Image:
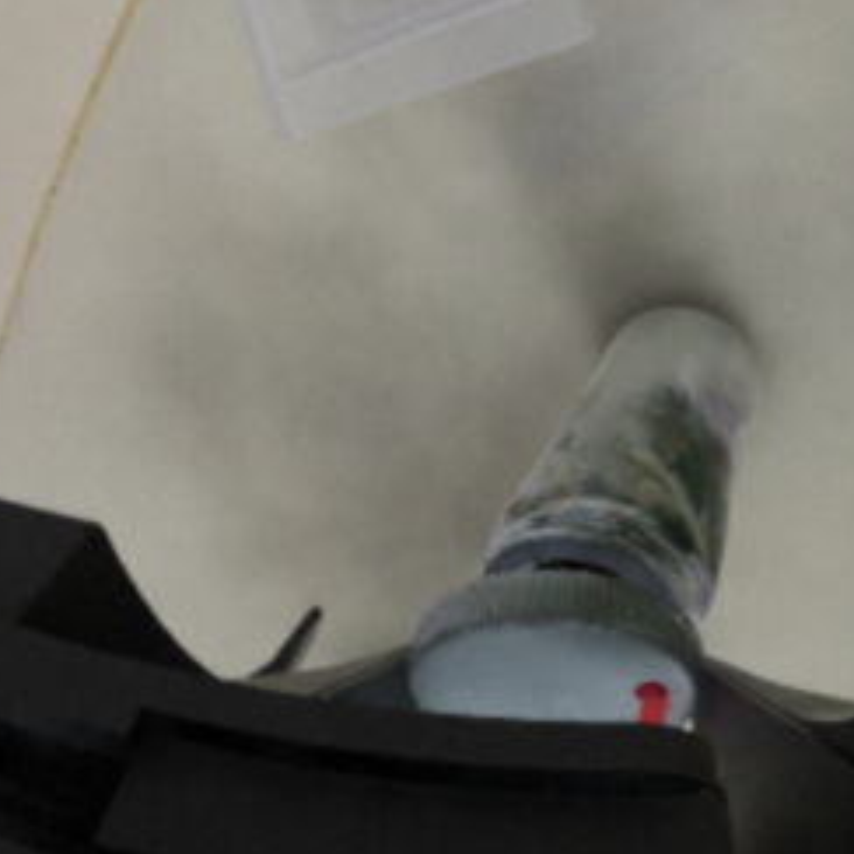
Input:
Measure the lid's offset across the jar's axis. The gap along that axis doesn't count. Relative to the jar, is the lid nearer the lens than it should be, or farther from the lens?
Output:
Nearer
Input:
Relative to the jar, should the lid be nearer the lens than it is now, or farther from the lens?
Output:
Farther
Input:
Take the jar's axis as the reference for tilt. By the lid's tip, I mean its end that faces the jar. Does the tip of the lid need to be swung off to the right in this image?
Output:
Yes.
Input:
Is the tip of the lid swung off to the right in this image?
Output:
No.
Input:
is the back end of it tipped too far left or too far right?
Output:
right
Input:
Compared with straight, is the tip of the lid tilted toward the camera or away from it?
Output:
The tip is tilted 6° toward the camera.
